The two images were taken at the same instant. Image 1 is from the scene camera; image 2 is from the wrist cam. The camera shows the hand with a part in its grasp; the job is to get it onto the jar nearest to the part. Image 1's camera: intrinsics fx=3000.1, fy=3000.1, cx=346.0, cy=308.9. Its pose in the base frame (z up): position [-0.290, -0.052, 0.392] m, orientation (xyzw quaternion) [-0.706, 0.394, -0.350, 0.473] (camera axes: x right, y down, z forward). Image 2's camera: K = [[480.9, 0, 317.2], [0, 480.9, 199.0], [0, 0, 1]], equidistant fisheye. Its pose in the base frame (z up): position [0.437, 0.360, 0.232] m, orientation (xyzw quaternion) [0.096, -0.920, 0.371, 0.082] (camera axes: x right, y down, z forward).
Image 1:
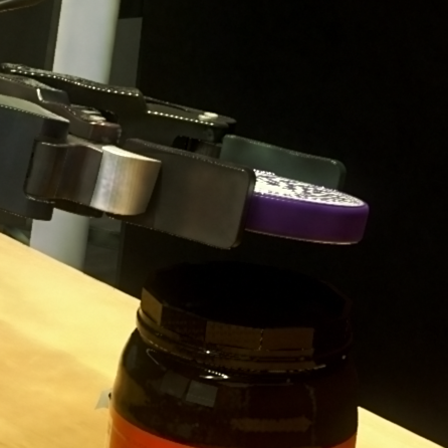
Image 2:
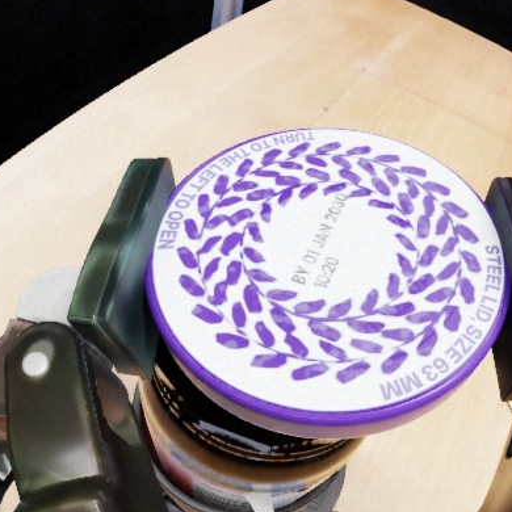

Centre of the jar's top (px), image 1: (248, 293)
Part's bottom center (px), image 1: (245, 215)
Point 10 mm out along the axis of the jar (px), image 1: (252, 259)
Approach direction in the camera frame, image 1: [-0.12, 0.94, 0.31]
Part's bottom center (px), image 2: (327, 272)
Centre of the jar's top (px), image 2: (278, 320)
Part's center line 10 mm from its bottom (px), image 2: (330, 238)
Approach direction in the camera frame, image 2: [-0.22, 0.67, 0.71]
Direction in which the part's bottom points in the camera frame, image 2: [-0.03, 0.71, 0.71]
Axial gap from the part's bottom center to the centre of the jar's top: 24.0 mm
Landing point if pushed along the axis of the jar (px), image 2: (302, 329)
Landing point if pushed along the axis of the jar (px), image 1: (236, 297)
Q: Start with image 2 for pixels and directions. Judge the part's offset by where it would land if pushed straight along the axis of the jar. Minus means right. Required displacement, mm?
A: 5.9 mm
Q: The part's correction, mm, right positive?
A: -5.9 mm
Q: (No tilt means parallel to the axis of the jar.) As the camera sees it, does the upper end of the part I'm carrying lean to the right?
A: No
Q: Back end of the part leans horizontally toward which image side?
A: Left
